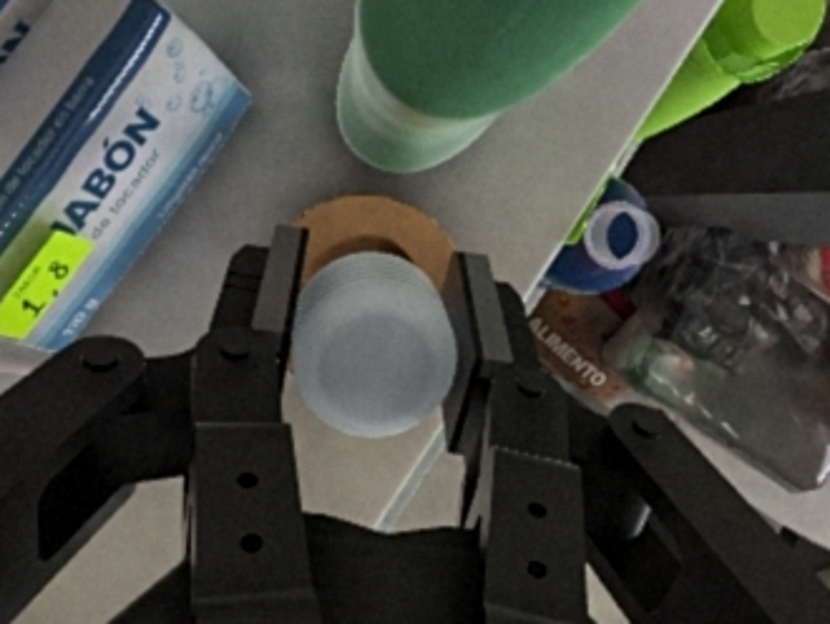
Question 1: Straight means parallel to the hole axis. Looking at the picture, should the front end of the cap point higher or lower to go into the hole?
lower
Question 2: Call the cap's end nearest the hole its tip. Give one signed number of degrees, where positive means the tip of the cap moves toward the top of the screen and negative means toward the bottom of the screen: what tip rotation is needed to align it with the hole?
-12
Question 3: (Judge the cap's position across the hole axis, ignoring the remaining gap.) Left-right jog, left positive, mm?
-1.6 mm
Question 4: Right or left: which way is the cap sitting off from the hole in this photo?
left
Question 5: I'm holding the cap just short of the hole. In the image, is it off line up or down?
down
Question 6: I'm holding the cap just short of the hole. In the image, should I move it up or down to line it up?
up
